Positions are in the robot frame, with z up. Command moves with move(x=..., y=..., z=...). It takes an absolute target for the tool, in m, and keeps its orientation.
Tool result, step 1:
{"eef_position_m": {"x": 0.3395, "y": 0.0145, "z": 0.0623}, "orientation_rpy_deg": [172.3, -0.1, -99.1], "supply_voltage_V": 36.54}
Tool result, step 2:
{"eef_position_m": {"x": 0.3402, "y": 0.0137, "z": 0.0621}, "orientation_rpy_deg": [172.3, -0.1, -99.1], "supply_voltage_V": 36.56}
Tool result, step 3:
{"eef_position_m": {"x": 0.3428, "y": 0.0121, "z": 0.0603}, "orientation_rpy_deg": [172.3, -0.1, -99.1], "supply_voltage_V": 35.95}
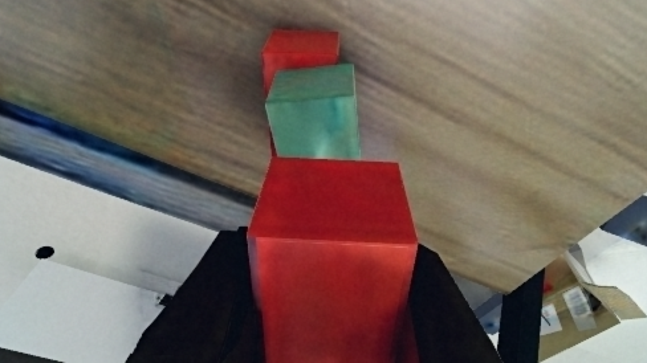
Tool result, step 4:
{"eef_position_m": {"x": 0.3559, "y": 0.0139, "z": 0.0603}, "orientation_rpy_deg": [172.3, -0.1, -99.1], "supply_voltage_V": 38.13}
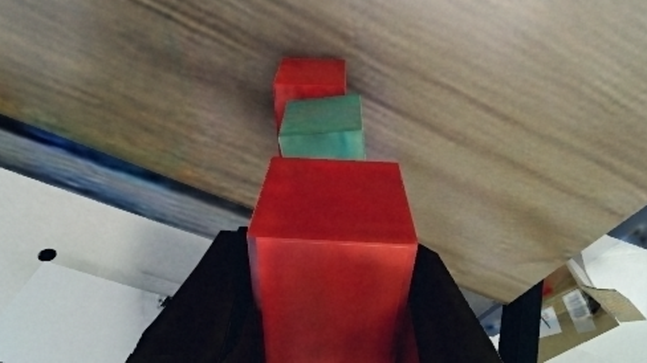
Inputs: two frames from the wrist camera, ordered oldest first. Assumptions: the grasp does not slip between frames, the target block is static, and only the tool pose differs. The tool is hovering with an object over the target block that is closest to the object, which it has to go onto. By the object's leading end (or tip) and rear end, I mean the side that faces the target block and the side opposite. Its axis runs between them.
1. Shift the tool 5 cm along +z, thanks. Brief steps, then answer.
Now at {"x": 0.3559, "y": 0.0139, "z": 0.0603}
Move by {"x": 0.0000, "y": 0.0000, "z": 0.0500}
x: 0.3559 + 0.0000 = 0.3559
y: 0.0139 + 0.0000 = 0.0139
z: 0.0603 + 0.0500 = 0.1103
=> move(x=0.3559, y=0.0139, z=0.1103)

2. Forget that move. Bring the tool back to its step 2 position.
move(x=0.3402, y=0.0137, z=0.0621)
